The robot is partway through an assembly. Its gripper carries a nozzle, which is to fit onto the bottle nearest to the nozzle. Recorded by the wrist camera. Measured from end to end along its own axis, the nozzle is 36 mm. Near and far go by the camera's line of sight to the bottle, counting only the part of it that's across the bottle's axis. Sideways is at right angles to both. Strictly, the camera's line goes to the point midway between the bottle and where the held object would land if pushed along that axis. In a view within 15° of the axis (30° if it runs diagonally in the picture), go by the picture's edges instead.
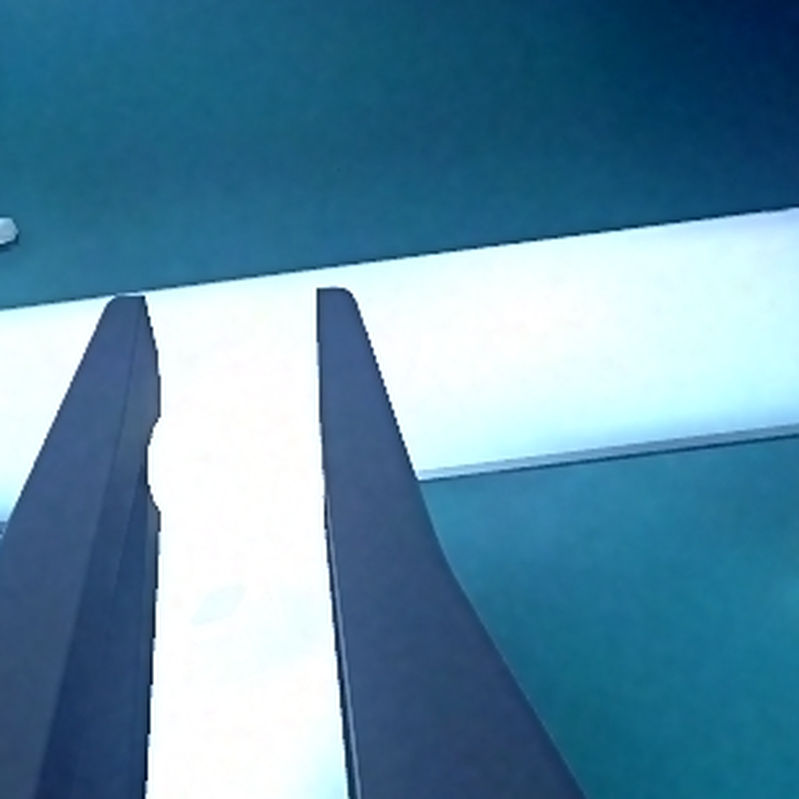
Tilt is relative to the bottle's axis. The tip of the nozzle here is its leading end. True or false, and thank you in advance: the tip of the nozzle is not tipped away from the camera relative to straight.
False
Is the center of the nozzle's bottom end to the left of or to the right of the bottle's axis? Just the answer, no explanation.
right
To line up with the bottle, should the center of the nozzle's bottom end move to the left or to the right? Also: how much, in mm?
left, 8 mm
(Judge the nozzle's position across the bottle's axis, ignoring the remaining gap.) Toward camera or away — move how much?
2 mm toward the camera.
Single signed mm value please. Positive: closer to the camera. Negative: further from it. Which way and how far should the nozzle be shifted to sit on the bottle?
2
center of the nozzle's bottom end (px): [246, 480]
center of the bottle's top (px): [205, 578]
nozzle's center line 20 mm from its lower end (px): [230, 454]
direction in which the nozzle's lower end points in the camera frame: [0.01, 0.37, 0.93]
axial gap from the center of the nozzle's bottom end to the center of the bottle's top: 12 mm
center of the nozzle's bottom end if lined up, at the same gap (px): [183, 540]
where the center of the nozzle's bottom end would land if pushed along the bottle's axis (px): [263, 522]
